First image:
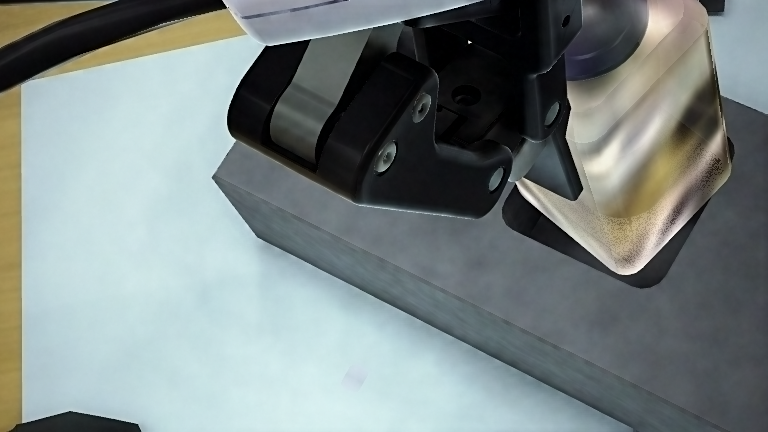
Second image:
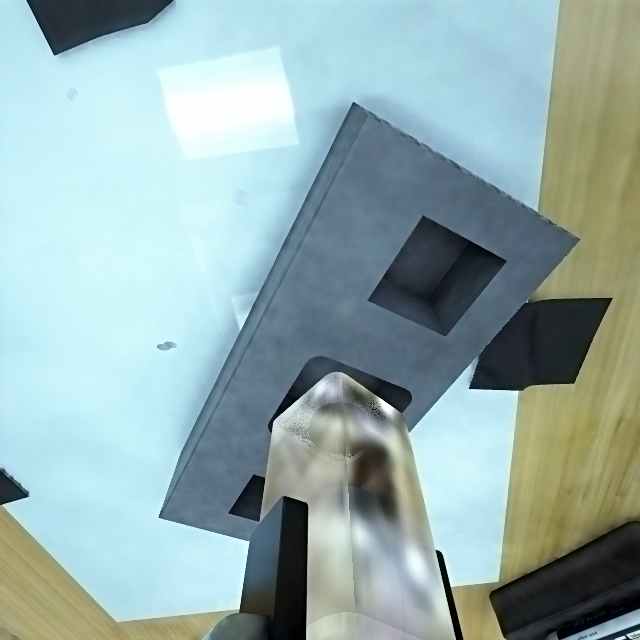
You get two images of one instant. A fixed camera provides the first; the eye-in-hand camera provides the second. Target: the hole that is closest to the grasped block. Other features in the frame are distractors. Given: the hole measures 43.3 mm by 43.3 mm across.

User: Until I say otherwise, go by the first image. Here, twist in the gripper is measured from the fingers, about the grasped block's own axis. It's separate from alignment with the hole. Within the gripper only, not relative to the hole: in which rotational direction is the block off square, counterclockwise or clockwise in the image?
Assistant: Clockwise
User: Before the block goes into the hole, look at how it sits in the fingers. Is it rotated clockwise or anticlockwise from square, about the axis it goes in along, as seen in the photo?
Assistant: It's rotated clockwise from square.
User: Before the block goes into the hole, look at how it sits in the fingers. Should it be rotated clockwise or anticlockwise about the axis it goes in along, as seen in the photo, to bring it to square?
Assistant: It should be rotated anticlockwise.
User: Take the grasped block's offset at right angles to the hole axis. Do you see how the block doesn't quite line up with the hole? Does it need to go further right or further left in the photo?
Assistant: It needs to go further left.
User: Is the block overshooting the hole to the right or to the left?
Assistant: right
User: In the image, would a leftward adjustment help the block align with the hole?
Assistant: Yes
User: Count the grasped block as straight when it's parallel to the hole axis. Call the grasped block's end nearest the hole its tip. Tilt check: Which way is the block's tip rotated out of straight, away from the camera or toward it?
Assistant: The tip is rotated 2° away from the camera.
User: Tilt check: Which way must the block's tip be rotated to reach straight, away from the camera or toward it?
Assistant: The tip must be rotated 2° toward the camera.
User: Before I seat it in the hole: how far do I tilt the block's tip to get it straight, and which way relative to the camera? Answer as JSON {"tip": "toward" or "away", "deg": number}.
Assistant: {"tip": "toward", "deg": 2}
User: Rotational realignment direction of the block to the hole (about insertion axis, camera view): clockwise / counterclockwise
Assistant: counterclockwise
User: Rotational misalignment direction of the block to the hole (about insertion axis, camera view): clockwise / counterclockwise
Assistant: clockwise
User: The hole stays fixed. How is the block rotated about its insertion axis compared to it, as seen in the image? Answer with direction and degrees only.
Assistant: clockwise 14 degrees
